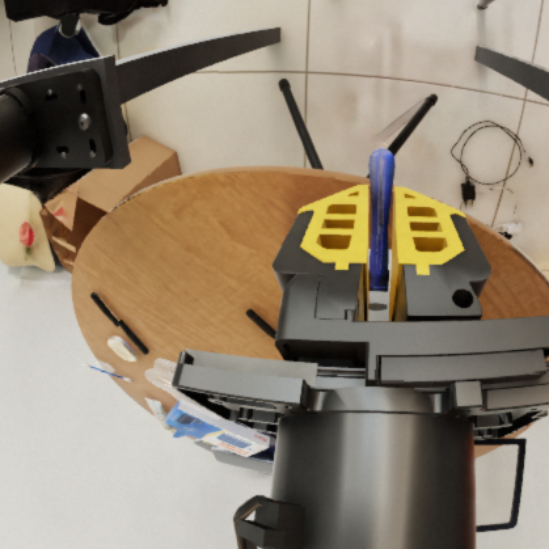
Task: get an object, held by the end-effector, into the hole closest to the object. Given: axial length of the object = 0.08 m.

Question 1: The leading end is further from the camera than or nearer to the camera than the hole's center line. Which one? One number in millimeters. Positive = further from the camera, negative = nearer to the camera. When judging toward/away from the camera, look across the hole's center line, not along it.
0.1
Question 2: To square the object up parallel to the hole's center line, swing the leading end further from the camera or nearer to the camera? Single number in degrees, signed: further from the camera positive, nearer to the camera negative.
-2
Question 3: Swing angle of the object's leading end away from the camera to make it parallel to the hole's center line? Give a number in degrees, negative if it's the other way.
-2
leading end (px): [377, 289]
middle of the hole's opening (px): [376, 306]
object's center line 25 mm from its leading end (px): [379, 254]
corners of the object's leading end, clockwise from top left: [367, 287], [388, 288], [388, 292], [367, 291]
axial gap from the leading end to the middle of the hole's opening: 13.5 mm
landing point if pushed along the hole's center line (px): [377, 306]
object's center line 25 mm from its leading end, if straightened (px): [379, 252]
